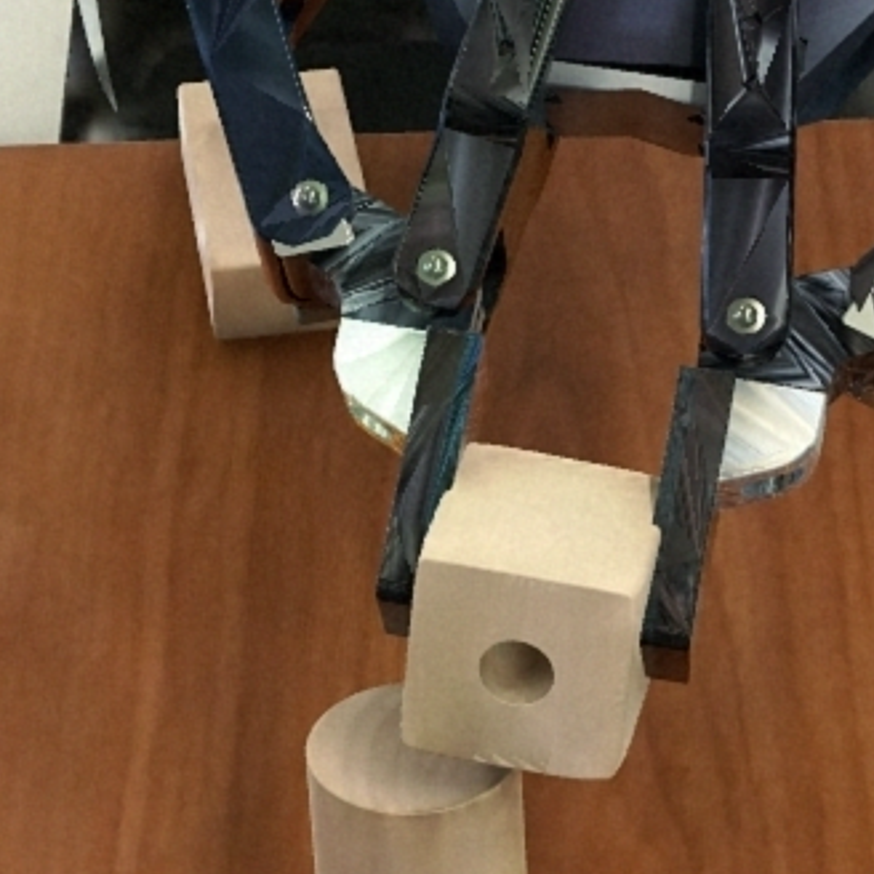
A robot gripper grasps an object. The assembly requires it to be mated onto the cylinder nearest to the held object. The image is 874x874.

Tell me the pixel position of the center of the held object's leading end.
[528, 707]
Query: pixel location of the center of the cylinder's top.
[412, 746]
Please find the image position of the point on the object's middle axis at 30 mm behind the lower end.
[547, 520]
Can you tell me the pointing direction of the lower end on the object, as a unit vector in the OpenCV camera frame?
[-0.05, 0.81, 0.59]
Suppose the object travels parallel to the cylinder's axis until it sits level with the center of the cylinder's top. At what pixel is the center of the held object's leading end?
[530, 753]
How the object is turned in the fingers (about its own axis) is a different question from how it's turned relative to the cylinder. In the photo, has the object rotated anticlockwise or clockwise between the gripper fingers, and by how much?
It has rotated 3° clockwise between the fingers.
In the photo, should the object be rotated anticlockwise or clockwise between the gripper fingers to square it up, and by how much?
It should be rotated 3° anticlockwise between the fingers.
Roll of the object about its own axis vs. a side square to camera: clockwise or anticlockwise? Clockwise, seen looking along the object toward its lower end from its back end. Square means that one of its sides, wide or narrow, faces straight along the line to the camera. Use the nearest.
Clockwise
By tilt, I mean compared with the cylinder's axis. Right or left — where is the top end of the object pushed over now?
It is pushed over to the right.
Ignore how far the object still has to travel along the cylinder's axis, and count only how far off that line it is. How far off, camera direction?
3 mm too close to the camera.
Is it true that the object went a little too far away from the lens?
No
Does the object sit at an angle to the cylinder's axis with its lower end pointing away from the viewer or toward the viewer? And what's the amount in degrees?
Toward, 1°
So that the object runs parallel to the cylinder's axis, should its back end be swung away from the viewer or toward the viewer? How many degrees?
Toward, 1°
